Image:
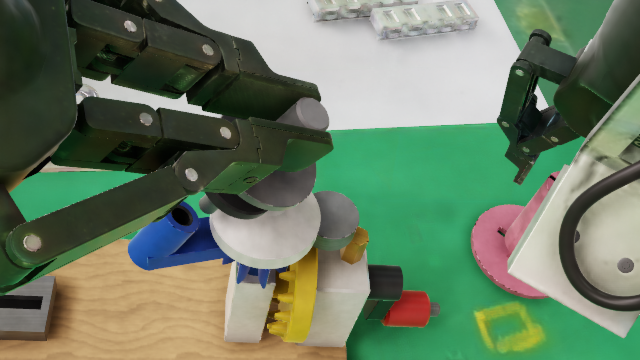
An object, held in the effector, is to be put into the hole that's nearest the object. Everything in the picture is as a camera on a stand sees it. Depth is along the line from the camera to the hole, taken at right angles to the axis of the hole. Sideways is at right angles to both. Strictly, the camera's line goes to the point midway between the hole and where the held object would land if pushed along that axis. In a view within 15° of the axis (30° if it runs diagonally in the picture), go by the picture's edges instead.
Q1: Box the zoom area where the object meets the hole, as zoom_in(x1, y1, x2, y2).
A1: zoom_in(150, 150, 250, 250)
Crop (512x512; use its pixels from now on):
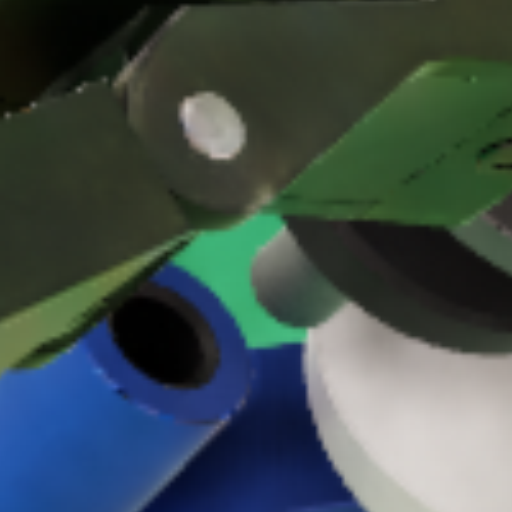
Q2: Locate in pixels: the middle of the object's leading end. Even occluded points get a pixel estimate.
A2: (289, 288)
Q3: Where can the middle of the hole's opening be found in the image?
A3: (163, 336)
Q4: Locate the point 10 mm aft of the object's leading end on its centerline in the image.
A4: (348, 237)
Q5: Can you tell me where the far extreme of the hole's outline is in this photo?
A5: (188, 309)
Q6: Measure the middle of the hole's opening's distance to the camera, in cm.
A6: 30.9 cm
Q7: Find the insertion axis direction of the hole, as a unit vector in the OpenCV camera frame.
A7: [-0.61, 0.59, 0.53]
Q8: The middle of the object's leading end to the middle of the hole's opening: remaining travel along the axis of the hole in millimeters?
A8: 5.4 mm
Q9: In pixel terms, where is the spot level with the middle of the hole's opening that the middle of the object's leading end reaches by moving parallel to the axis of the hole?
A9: (255, 326)
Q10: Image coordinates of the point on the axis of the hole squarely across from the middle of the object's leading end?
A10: (197, 297)
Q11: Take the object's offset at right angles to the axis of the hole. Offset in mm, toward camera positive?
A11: -8.4 mm
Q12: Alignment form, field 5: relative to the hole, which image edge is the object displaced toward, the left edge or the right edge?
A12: Right edge
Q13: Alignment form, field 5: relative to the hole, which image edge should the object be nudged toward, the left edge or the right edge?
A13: Left edge
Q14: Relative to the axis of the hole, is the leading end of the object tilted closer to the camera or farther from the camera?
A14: farther
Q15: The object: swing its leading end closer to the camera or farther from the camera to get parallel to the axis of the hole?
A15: closer
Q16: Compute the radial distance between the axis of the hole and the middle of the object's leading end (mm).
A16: 9.7 mm
